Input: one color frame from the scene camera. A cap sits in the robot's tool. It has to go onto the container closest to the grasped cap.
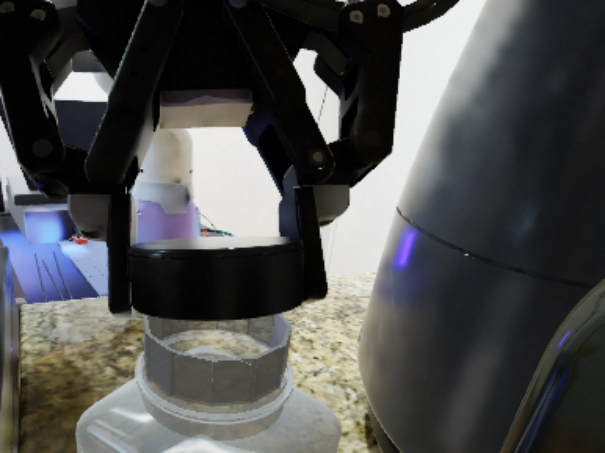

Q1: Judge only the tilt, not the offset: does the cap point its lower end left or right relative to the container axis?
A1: right

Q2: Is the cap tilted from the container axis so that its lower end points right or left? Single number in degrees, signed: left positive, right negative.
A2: -6

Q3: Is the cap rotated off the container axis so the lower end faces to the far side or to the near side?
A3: near side

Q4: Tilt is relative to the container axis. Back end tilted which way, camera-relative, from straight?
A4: Away from the camera.

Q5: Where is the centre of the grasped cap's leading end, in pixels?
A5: (217, 300)

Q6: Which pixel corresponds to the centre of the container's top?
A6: (217, 321)

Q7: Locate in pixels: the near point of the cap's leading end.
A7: (213, 321)

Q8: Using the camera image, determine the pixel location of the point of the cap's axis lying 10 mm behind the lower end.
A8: (216, 270)

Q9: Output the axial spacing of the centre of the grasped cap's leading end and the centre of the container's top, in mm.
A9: 7.7 mm

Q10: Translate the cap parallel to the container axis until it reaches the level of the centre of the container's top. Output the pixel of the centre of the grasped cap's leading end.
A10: (215, 321)
